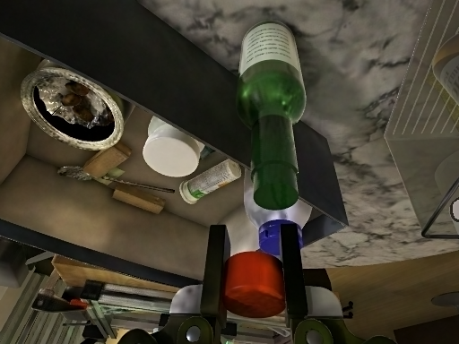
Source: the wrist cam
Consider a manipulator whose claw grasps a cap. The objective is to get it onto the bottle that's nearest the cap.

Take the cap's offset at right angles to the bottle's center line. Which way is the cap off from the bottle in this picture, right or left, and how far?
Left, 10.5 mm
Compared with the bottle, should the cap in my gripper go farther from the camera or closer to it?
It should go closer to the camera.
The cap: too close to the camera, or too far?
Too far
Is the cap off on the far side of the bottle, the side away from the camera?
Yes
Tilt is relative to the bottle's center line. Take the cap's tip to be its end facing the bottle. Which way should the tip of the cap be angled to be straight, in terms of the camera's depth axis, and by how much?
Toward the camera, 8°
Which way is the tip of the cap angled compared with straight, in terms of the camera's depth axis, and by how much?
Away from the camera, 8°
